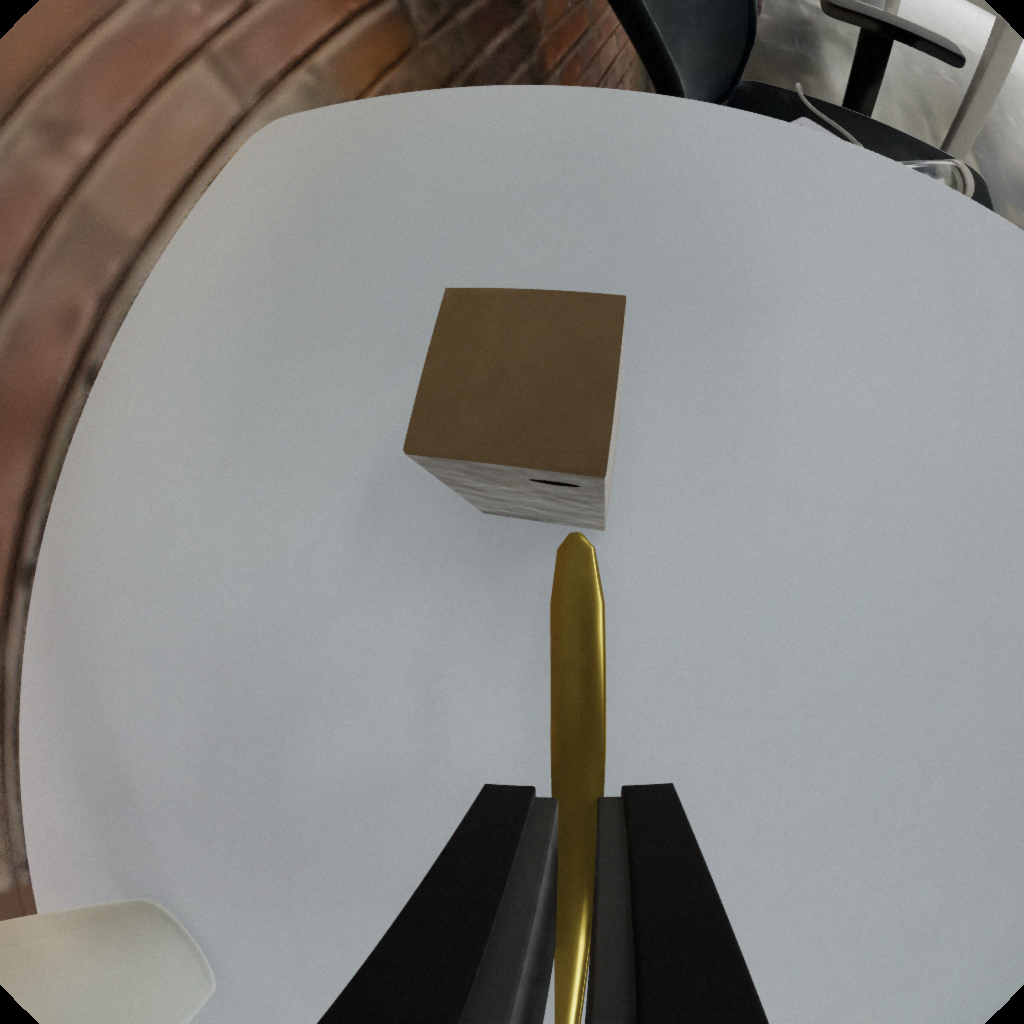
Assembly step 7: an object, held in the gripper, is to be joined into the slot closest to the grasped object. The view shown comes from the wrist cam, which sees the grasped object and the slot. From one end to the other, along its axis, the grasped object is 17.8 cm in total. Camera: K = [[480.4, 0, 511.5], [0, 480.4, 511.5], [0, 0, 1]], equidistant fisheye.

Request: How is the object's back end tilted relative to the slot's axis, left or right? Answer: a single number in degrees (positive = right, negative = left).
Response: +11

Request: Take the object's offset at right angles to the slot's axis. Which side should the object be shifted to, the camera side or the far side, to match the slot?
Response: The far side, 6.2 mm.

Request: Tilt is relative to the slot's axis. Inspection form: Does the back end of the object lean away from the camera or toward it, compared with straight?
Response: The back end leans 2° toward the camera.

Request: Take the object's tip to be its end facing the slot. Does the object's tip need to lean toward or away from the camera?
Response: It needs to lean toward the camera.

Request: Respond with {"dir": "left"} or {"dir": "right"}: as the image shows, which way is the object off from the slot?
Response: {"dir": "right"}

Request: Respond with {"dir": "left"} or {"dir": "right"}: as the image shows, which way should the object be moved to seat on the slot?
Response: {"dir": "left"}
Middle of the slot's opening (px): (554, 483)
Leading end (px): (575, 532)
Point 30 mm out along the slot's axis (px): (517, 692)
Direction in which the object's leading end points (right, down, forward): [-0.01, -0.98, 0.21]
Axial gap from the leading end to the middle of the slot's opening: 7.4 mm
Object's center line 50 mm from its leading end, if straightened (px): (507, 882)
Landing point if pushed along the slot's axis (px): (584, 477)
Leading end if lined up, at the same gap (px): (546, 534)
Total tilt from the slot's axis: 11 deg
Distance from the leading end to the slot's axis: 7.3 mm
